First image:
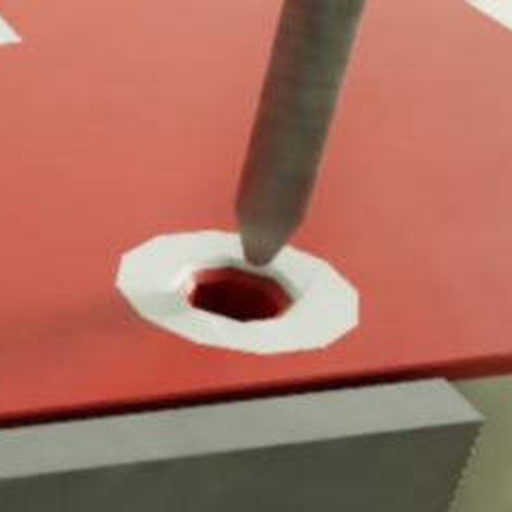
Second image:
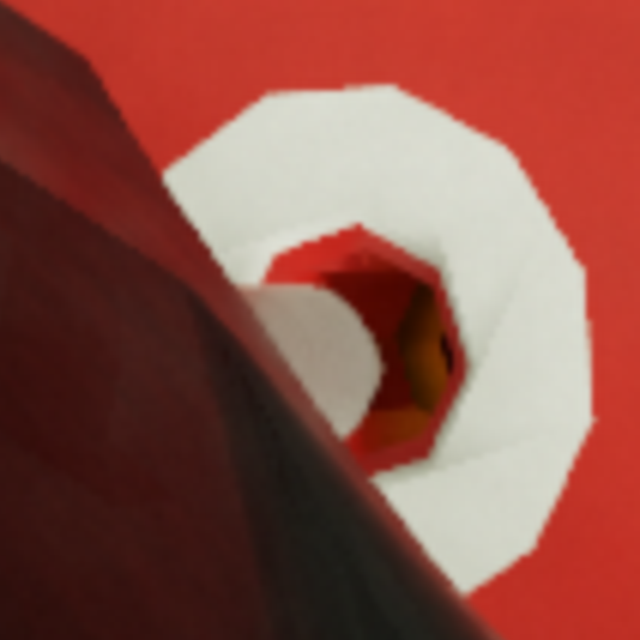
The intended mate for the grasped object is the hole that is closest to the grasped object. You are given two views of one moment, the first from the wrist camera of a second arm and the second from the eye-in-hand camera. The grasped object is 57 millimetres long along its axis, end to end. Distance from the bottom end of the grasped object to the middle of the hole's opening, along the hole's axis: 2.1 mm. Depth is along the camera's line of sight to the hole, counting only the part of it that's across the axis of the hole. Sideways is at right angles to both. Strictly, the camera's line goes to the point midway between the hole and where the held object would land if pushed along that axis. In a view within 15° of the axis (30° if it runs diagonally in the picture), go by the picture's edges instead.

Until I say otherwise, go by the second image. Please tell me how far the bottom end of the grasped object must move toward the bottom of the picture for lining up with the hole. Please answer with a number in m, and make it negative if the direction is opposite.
-0.0005
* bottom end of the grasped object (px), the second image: [357, 365]
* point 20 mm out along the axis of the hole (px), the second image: [79, 373]
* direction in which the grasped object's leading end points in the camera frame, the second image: [0.48, 0.11, 0.87]
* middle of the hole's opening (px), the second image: [342, 354]

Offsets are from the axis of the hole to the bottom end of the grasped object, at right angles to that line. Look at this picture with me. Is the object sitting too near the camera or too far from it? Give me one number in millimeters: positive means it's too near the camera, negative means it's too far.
+1.6 mm

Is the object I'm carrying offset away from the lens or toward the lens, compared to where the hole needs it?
It's offset toward the lens.
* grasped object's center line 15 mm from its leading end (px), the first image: [300, 94]
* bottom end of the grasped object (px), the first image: [256, 263]
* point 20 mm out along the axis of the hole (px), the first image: [293, 64]
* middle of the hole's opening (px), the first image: [236, 288]
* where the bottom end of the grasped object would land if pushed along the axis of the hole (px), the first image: [251, 284]
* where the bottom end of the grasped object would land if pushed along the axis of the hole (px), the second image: [381, 364]
